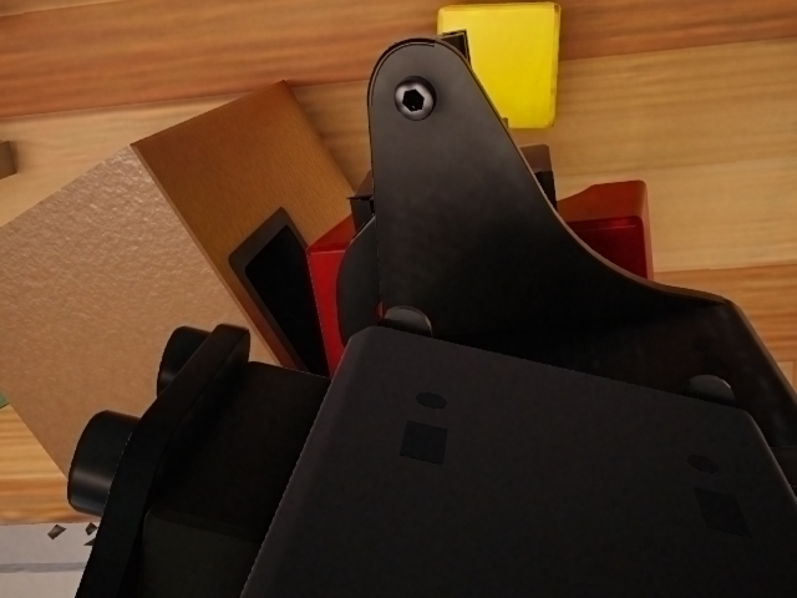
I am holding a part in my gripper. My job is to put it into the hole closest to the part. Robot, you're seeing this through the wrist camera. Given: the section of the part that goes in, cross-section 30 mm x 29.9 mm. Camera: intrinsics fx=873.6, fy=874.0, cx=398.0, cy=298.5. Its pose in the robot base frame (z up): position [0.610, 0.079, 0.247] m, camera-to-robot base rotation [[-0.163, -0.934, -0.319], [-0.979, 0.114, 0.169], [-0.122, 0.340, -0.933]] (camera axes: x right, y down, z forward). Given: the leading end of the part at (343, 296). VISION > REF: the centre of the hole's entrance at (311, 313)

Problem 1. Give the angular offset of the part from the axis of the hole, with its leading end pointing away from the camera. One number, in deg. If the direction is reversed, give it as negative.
4.7
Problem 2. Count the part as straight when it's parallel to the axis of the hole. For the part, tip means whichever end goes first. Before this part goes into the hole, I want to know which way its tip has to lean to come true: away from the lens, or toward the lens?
Toward the lens
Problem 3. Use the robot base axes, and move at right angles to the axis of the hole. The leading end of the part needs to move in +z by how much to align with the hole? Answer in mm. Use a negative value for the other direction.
-0.6
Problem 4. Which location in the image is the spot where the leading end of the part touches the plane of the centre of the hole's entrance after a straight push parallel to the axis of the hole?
(310, 313)
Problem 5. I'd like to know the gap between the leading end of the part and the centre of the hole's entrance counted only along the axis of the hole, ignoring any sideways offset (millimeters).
8.1 mm
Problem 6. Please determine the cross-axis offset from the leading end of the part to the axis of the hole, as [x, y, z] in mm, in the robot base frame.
[-0.1, 0.0, -0.6]
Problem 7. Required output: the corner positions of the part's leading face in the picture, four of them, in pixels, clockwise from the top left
(301, 247), (353, 207), (376, 335), (331, 393)
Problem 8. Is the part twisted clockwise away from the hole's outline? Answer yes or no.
Yes
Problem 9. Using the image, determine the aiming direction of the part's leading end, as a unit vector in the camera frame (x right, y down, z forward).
[-0.95, 0.06, 0.31]
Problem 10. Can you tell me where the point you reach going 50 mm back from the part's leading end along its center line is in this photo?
(590, 280)
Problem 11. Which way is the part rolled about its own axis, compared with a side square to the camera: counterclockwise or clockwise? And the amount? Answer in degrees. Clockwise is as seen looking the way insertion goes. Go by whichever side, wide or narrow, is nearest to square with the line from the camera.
Counterclockwise, 18.4°
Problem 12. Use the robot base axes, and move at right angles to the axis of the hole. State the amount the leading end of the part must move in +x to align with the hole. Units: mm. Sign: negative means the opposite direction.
-0.1
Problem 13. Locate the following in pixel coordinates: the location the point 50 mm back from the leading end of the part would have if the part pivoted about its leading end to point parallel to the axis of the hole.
(562, 178)
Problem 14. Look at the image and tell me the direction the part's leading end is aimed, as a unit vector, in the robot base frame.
[0.00, 0.99, -0.16]
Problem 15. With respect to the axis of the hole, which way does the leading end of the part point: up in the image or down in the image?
Up
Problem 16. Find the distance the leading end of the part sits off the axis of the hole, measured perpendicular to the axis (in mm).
0.6 mm
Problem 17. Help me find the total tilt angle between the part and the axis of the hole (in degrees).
23.2°
